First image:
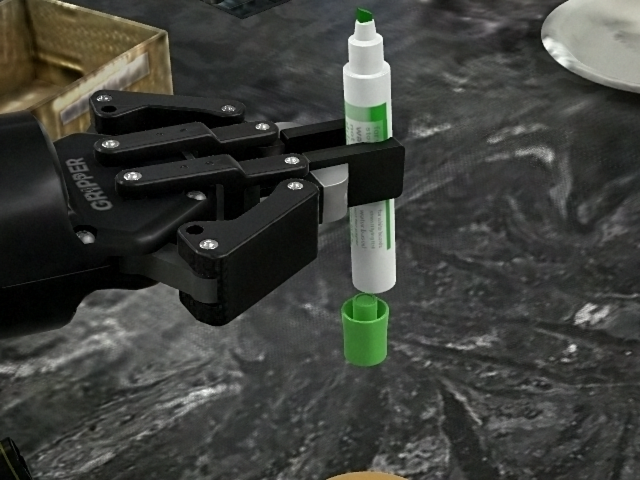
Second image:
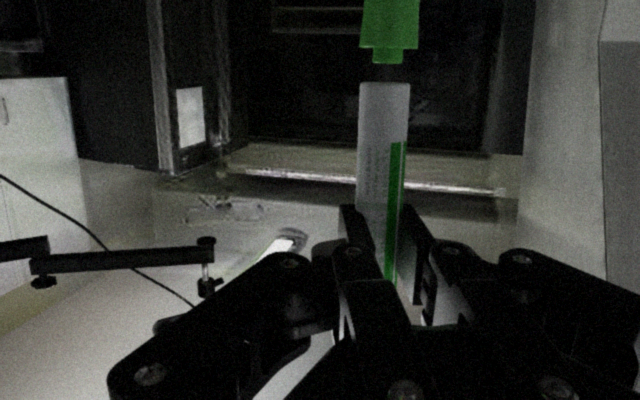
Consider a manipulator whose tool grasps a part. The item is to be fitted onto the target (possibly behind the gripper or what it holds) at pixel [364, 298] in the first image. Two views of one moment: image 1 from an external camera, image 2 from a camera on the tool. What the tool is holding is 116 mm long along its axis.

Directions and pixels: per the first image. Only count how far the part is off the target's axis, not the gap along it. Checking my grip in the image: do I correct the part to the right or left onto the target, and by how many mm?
Left, 3.8 mm
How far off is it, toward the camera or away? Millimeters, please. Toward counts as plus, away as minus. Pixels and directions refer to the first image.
-2.4 mm
